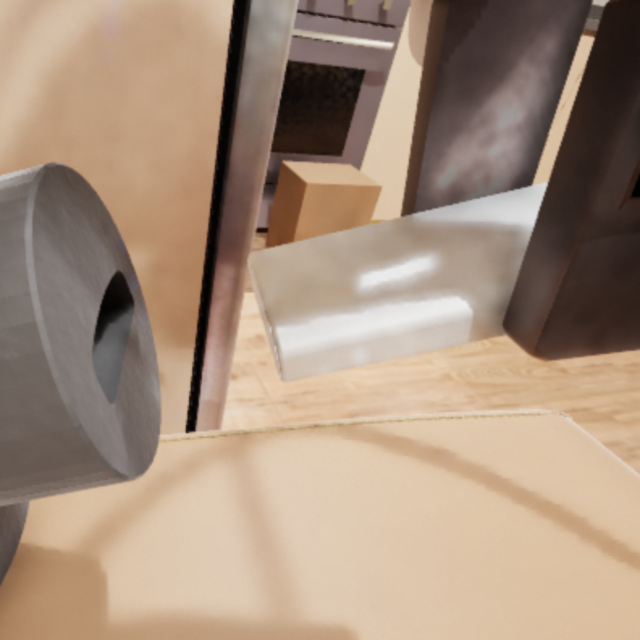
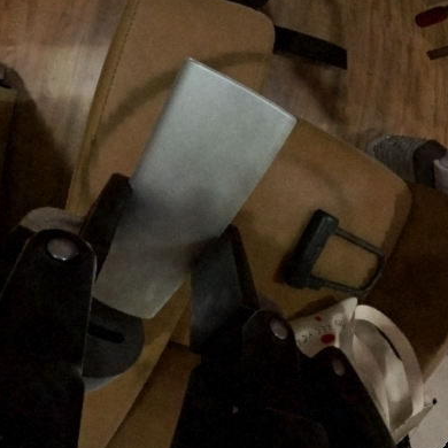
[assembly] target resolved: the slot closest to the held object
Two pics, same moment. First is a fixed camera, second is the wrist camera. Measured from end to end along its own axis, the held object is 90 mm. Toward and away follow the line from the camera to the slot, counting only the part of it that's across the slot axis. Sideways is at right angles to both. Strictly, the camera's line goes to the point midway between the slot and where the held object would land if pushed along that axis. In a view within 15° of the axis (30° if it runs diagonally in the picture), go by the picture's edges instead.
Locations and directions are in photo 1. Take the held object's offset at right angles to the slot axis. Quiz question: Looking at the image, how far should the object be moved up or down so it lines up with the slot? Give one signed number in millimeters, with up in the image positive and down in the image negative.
+2 mm
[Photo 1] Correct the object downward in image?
No
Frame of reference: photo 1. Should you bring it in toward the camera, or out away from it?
Out away from it
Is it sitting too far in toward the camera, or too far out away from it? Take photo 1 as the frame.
Too far in toward the camera
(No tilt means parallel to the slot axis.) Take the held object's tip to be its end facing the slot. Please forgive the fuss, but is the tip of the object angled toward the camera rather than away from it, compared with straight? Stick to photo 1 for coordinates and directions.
Yes
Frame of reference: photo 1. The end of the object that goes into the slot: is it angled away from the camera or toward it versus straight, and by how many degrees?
Toward the camera, 2°
